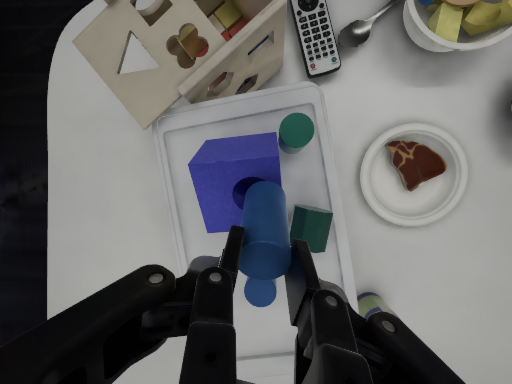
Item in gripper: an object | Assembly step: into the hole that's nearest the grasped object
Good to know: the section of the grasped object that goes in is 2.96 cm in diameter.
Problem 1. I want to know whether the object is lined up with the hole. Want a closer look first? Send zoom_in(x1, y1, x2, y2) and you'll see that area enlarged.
zoom_in(200, 140, 360, 300)
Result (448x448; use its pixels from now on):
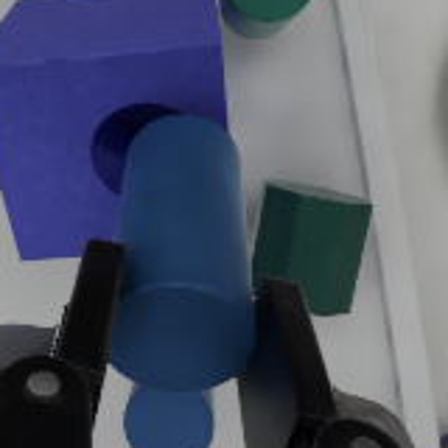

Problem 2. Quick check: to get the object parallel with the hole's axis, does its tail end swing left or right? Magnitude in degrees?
0°

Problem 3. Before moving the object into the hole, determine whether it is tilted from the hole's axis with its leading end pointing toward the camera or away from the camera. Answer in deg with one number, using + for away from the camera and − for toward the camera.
-3

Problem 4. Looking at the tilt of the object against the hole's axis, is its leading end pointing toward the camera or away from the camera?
toward
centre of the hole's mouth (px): (147, 155)
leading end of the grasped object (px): (183, 162)
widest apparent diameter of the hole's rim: 115 px
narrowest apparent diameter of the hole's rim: 100 px
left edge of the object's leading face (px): (126, 158)
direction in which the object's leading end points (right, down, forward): [0.05, -0.54, 0.84]
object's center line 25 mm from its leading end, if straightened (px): (182, 218)
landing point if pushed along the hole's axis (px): (183, 155)
